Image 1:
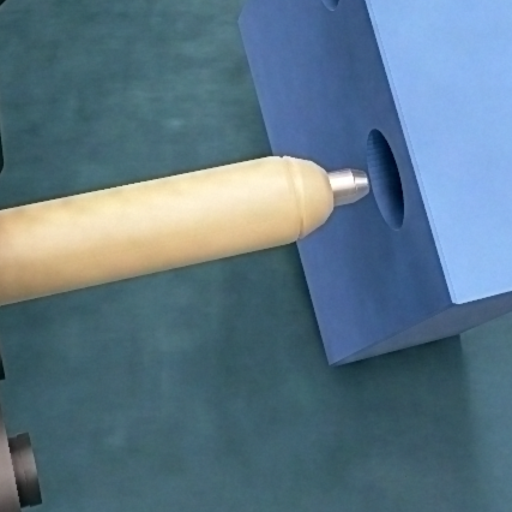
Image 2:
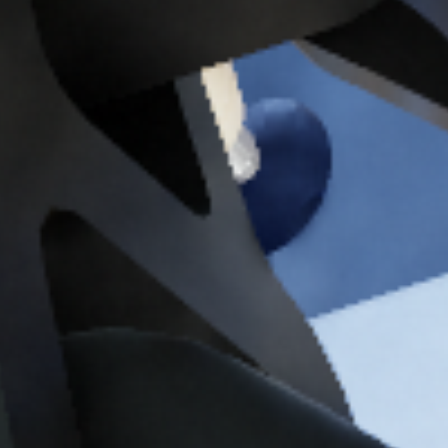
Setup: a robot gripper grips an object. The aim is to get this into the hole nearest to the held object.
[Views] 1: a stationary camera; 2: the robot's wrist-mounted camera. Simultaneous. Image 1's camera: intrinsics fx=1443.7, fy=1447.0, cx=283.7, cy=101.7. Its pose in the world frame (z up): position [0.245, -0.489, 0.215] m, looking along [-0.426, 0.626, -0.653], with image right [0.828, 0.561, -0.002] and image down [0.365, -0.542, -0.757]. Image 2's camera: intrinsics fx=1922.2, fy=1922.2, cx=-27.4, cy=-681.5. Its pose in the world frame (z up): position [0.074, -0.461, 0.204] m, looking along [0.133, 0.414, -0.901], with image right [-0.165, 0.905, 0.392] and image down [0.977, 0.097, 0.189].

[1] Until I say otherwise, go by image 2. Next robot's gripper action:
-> It's lined up and straight, so slide it straight in.
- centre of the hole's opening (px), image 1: [384, 179]
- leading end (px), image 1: [367, 181]
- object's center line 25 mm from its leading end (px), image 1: [201, 216]
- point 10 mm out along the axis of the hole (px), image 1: [320, 194]
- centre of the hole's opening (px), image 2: [260, 176]
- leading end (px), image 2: [245, 165]
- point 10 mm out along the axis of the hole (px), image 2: [200, 122]
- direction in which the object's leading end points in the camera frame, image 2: [0.60, 0.68, 0.43]
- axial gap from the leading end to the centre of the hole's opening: 0.003 m
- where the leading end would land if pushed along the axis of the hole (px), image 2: [262, 181]
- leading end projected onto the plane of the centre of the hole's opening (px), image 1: [385, 177]
